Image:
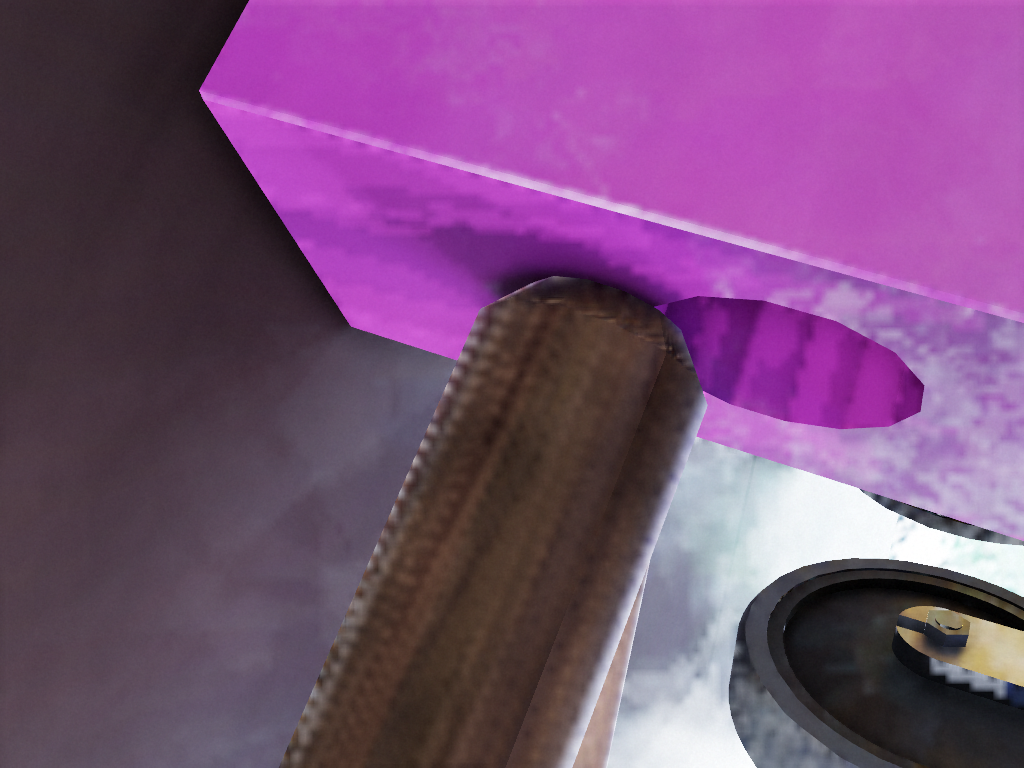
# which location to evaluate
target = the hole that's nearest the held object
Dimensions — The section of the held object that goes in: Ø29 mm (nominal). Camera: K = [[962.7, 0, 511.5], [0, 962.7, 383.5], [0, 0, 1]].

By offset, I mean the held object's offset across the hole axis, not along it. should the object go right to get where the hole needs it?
yes

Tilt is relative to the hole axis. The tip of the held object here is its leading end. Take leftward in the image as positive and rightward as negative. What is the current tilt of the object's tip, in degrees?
-1.6°

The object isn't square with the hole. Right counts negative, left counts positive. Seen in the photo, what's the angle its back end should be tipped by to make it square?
-1.6°

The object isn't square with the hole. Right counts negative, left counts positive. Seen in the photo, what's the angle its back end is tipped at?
1.6°
